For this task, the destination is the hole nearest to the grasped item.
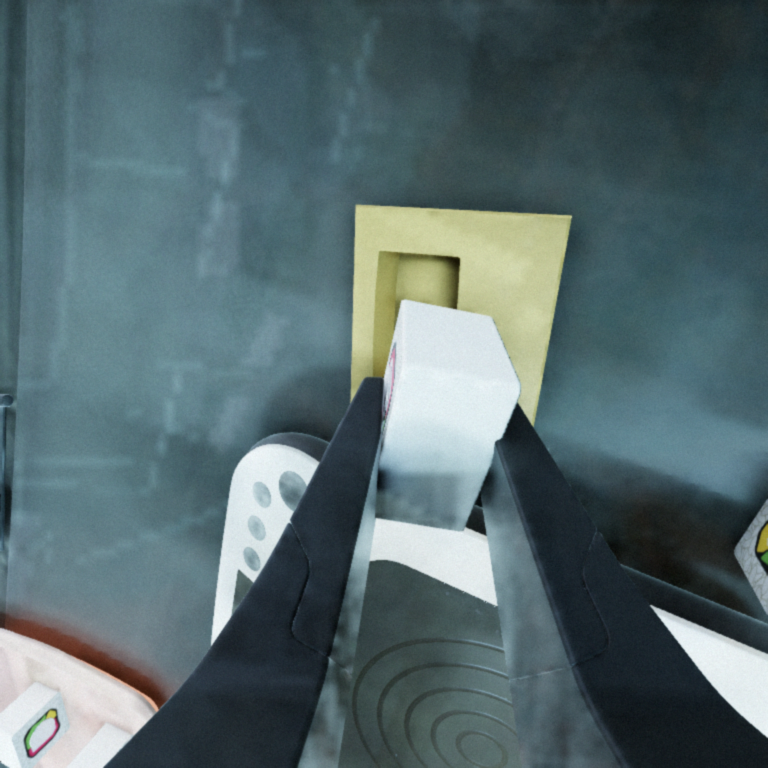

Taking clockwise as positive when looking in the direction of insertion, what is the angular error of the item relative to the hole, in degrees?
10°
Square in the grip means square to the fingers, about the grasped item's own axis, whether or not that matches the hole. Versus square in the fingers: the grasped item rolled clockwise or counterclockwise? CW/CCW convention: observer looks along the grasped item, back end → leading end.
clockwise
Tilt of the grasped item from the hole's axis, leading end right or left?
left
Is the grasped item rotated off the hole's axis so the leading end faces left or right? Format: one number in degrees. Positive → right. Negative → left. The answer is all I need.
-17
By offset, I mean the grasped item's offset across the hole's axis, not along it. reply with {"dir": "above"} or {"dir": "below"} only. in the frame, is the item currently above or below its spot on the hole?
{"dir": "below"}
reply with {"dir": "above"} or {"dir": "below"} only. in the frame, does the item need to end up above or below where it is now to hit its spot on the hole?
{"dir": "above"}
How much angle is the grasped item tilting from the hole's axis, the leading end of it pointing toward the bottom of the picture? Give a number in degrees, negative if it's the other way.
-12
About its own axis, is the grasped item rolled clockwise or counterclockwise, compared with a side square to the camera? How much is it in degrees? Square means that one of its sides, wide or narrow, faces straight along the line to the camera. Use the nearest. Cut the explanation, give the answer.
clockwise, 19°
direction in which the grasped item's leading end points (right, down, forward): [0.03, -0.52, 0.85]
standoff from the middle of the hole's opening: 12.4 mm
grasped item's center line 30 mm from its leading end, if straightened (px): (387, 425)
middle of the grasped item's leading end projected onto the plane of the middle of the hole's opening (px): (438, 361)
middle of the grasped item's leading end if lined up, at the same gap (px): (399, 338)
